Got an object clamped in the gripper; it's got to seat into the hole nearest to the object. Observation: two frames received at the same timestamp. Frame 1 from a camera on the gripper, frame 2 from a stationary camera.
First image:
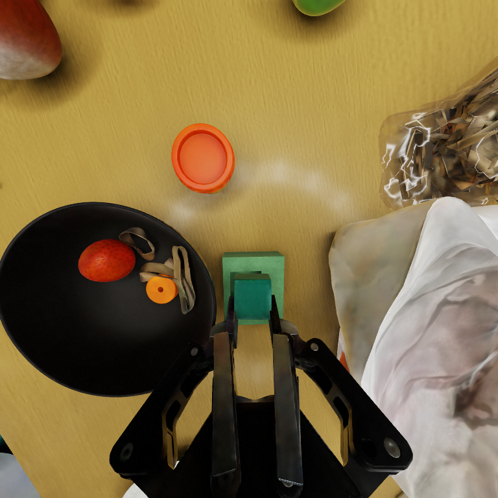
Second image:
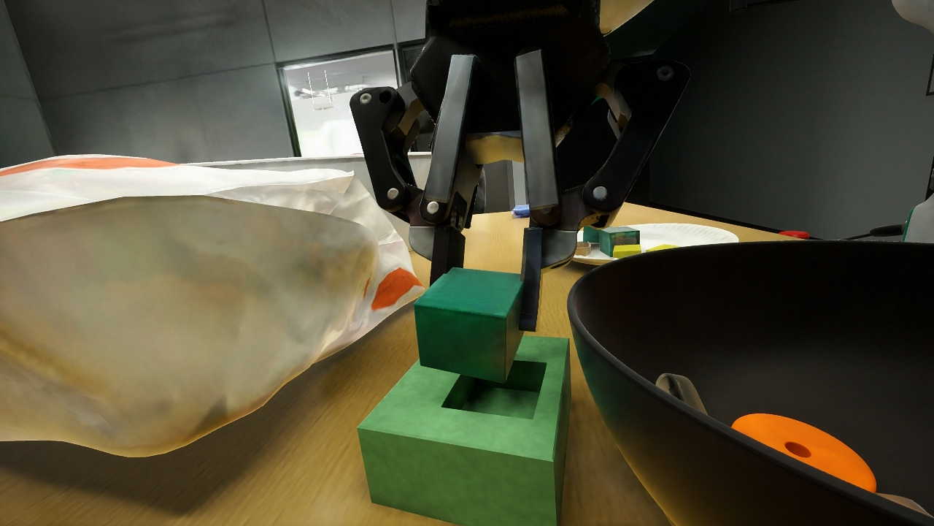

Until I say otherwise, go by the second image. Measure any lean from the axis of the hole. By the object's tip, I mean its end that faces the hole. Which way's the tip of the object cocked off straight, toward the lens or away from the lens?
Away
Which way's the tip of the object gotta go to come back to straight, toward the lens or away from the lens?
Toward
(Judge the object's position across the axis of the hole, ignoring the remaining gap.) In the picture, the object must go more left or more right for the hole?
More right
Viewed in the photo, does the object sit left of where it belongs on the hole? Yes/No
Yes
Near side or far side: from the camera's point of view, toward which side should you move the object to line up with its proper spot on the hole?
Far side
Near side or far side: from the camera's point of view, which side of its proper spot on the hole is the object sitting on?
Near side
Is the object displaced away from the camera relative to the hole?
No
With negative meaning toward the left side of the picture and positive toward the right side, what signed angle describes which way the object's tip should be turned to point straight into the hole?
+4°
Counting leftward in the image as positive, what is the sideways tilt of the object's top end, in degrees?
-4°
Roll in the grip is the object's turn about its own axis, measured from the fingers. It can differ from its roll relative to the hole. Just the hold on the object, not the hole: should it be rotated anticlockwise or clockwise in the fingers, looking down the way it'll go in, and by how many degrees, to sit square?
Anticlockwise, 3°
